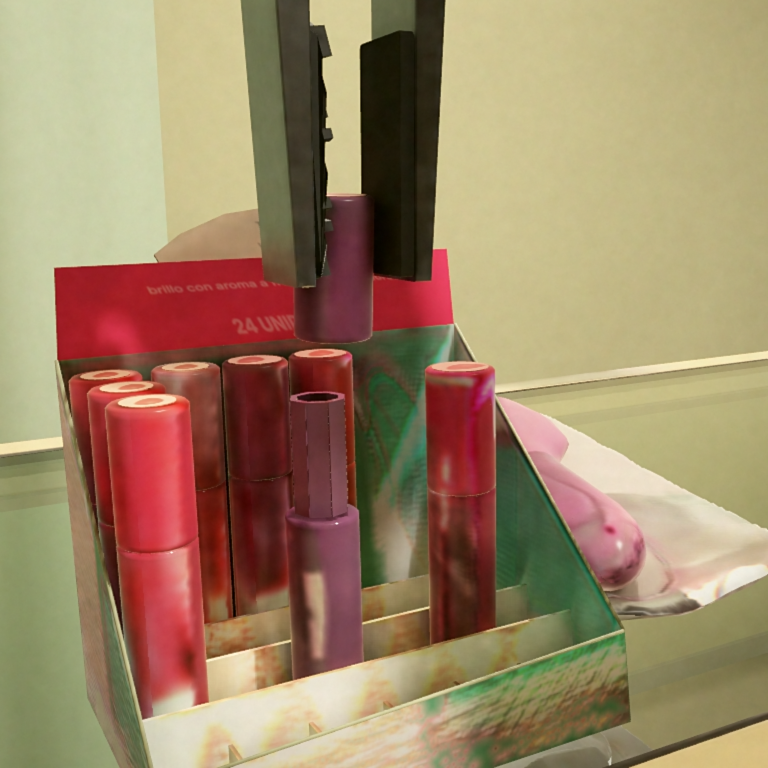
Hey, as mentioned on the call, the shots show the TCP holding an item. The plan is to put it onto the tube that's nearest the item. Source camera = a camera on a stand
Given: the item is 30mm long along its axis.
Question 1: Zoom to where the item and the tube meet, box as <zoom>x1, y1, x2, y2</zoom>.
<zoom>120, 100, 460, 440</zoom>
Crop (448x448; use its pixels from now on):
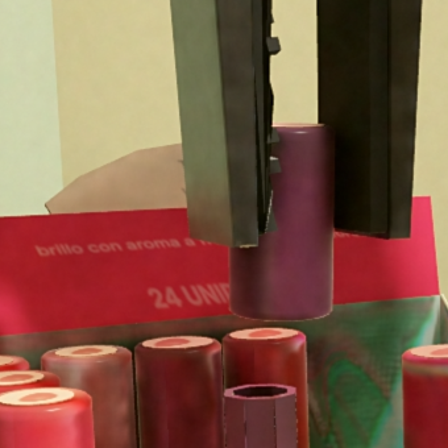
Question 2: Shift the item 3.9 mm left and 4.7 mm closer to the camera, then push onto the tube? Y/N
No. That move goes the wrong way. Tilt the item's back end 2° left and 4° farther from the camera, pivoting on its bottom. Shift the item 3.9 mm left and 4.7 mm farther from the camera. Then push it straight on.
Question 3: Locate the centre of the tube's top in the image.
(260, 391)
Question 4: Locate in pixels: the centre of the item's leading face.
(280, 311)
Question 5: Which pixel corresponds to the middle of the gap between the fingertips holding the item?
(298, 231)
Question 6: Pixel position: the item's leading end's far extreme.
(279, 301)
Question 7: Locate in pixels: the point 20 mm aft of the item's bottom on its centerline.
(281, 189)
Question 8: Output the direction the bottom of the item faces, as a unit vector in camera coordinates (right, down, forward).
[-0.02, 0.97, 0.25]
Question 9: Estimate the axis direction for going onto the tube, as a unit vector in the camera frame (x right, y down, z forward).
[0.02, 0.98, 0.19]
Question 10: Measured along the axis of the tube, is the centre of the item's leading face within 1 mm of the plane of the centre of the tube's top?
No
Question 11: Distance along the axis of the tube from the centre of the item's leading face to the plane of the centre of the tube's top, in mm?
14.2 mm
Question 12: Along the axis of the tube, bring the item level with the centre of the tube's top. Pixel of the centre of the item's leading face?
(283, 396)
